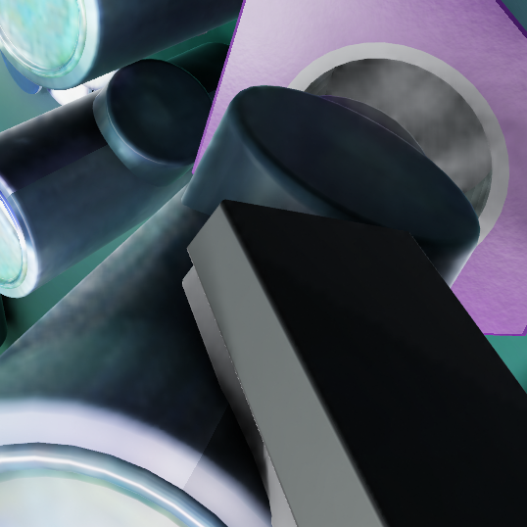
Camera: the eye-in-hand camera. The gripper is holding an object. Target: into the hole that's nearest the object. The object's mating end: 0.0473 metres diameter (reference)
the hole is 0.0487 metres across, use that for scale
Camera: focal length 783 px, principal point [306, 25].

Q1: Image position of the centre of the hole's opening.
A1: [383, 161]
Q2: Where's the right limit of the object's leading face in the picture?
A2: [440, 211]
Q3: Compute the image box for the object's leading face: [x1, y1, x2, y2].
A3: [229, 94, 439, 301]
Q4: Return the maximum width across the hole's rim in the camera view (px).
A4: 216 px
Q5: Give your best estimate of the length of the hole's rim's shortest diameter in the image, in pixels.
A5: 191 px
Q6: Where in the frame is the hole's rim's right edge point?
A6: [492, 175]
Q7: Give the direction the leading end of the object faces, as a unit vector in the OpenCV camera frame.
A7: [0.22, -0.14, 0.97]
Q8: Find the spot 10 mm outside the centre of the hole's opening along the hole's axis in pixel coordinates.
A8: [372, 178]
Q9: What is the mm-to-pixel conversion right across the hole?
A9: 4.3
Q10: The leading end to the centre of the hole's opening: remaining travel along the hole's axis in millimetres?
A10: 13.4 mm
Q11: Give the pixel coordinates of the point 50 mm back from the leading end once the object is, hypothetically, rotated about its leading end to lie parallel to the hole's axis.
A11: [236, 329]
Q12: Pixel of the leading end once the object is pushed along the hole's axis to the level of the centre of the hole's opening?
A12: [348, 175]
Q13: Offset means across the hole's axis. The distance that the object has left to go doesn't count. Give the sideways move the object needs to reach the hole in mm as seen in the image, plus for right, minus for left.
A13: +8.4 mm
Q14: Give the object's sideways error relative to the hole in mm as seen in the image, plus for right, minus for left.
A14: -8.4 mm
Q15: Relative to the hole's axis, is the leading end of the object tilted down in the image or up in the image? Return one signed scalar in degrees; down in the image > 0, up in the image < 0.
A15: 5
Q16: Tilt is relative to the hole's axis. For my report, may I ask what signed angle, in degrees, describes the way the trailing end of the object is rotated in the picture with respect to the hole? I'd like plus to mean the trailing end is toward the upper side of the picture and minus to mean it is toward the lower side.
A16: +5°
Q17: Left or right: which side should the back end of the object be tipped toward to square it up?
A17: Left
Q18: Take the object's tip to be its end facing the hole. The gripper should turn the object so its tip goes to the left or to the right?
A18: So the tip goes to the right.
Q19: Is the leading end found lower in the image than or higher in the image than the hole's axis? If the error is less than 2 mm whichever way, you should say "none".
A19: lower
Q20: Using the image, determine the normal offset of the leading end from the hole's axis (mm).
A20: 9.6 mm
